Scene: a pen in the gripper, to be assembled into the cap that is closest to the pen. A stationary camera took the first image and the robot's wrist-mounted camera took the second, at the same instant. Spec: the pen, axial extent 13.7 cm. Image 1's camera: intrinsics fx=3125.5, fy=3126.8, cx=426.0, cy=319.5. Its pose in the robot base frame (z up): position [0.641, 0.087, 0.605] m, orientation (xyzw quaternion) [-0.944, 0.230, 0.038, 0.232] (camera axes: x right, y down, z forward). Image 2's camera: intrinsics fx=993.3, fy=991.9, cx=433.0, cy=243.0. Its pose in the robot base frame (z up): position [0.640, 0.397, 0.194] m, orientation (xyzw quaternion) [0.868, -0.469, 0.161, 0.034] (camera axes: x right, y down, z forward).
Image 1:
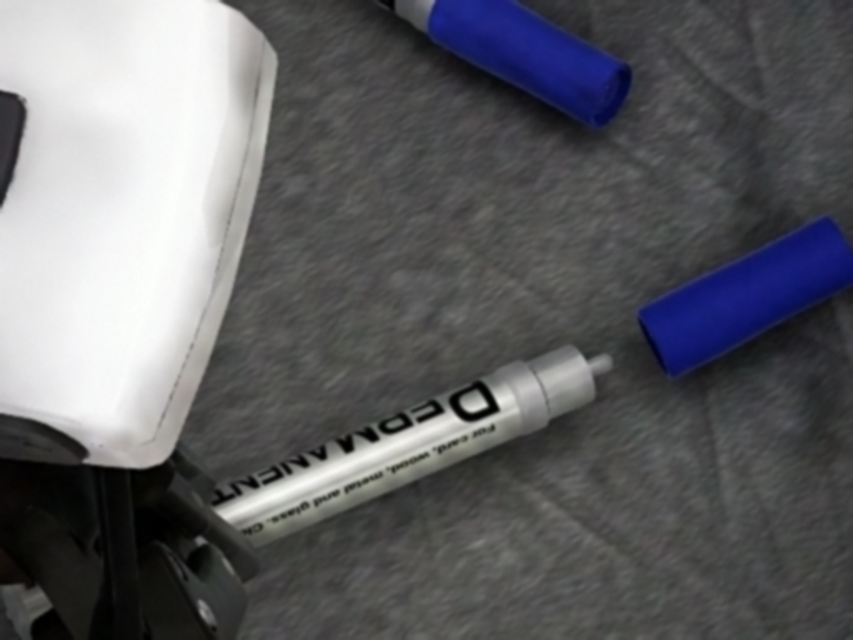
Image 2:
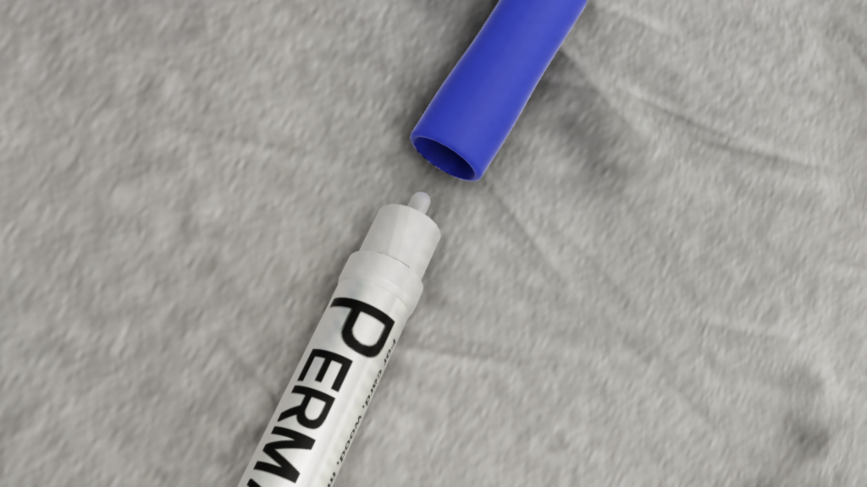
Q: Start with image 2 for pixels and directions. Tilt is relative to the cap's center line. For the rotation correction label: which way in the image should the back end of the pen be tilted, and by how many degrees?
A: Left, 6°
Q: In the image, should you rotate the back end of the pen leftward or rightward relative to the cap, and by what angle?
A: Leftward, 6°
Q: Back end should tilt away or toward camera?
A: away
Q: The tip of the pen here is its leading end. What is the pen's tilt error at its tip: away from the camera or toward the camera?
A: The tip is off by 15° away from the camera.
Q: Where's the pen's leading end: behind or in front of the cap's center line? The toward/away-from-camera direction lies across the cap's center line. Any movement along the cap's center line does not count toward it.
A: in front
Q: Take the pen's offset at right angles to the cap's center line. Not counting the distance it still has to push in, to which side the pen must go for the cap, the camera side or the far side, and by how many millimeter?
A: To the far side, 2.8 mm.
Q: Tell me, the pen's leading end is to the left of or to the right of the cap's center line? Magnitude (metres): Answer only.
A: right, 0.0004 m
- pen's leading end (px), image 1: x=612, y=359
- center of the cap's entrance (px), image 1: x=652, y=345
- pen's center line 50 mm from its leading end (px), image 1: x=401, y=448
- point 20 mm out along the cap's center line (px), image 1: x=568, y=388
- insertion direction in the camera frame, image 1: [0.89, -0.46, 0.03]
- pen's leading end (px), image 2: x=424, y=193
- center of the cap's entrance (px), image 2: x=444, y=158
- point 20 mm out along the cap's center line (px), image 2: x=391, y=241
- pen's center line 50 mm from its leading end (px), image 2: x=316, y=420
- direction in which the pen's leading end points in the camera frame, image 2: [0.36, -0.80, 0.48]
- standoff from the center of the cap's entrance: 0.0092 m
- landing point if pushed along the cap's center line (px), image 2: x=448, y=155
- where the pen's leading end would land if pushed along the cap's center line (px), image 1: x=650, y=339
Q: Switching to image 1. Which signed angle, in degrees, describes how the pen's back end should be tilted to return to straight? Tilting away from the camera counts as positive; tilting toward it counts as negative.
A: +16°
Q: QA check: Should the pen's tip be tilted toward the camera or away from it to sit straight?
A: The tip should be tilted 16° toward the camera.
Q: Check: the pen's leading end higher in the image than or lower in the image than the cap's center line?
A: higher
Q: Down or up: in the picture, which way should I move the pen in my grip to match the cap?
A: down
